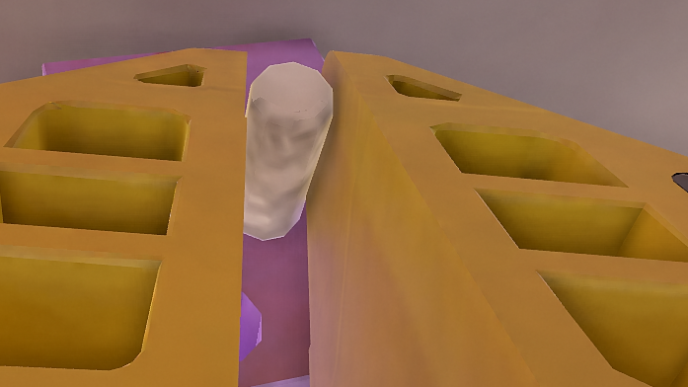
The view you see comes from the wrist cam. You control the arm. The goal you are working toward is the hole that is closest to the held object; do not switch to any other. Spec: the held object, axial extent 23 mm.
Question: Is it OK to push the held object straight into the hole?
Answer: No. Swing the held object's rear end 15° further from the camera, pivoting on its leading end. Move the held object 4.0 mm to the left and 2.2 mm nearer to the camera. Then guide it straight in.
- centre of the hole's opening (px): (212, 322)
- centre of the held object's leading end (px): (263, 213)
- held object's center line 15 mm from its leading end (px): (281, 138)
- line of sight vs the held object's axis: 30°
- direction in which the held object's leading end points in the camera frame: [-0.11, 0.51, 0.85]
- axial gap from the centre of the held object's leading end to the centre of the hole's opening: 17.7 mm
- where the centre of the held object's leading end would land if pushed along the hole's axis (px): (246, 313)
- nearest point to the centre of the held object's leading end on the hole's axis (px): (225, 222)
